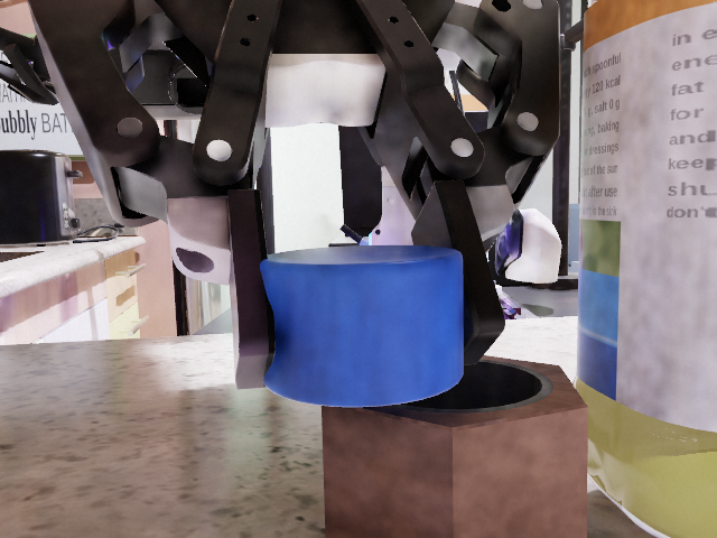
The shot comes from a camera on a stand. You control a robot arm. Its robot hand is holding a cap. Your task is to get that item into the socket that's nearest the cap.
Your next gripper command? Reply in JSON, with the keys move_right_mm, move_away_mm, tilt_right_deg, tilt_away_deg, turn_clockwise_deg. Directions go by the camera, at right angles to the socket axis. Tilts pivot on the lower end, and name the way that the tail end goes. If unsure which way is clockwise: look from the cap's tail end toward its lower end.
{"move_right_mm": 19.7, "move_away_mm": 22.7, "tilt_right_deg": 0, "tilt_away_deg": 1, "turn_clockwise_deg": 0}
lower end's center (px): [362, 377]
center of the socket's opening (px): [450, 381]
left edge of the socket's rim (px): [362, 381]
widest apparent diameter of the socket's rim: 180 px
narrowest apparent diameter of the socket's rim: 49 px
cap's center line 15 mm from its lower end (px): [360, 306]
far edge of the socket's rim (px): [445, 359]
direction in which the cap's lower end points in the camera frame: [0.03, 0.99, 0.12]
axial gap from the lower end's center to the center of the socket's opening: 7.4 mm
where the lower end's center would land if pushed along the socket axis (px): [363, 411]
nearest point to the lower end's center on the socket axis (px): [450, 351]
